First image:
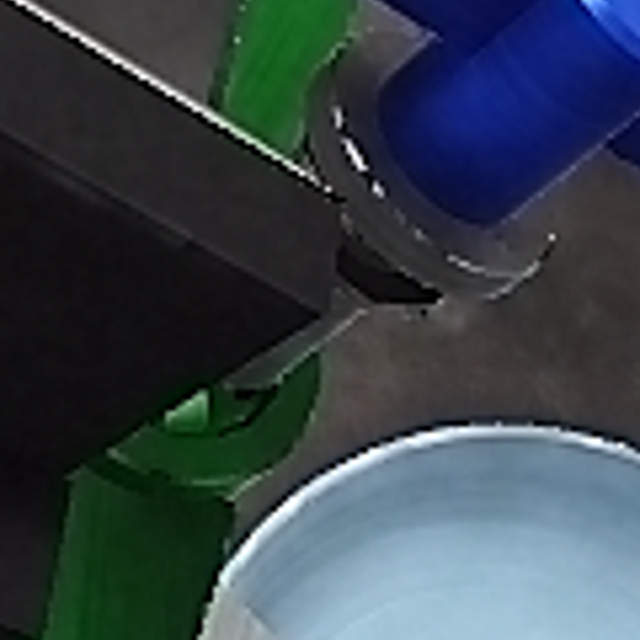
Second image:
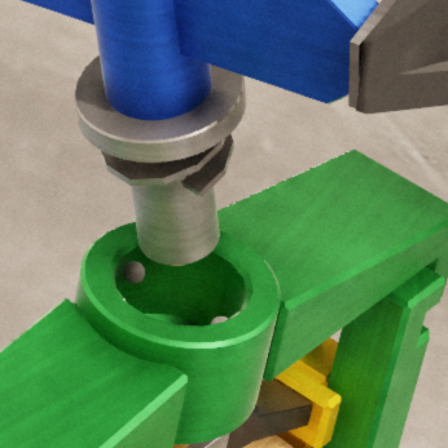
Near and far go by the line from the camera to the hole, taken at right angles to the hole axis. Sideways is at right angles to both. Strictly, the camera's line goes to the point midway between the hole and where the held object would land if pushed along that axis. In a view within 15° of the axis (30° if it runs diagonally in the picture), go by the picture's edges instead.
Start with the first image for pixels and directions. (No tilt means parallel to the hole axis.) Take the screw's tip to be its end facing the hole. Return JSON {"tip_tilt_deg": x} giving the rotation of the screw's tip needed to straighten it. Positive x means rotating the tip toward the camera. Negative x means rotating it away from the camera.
{"tip_tilt_deg": -15}
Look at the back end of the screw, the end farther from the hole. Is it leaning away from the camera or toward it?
Away
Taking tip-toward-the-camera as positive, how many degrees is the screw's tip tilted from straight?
15 degrees
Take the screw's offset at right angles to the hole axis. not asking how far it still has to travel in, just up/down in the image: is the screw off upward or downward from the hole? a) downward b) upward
a
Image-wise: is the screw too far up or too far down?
Too far down
